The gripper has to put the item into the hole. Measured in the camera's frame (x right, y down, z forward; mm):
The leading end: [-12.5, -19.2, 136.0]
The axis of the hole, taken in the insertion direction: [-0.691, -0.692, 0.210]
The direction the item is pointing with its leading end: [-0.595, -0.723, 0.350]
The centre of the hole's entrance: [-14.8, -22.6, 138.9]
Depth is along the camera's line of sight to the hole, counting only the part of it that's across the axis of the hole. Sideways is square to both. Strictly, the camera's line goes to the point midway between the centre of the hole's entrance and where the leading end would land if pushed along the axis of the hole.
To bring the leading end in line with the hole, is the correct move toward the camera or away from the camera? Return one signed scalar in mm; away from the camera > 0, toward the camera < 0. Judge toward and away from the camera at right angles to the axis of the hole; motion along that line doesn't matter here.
2.0
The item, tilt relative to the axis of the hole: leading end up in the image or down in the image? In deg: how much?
5° up
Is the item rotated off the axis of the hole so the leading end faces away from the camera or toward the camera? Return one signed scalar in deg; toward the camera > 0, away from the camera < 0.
-9
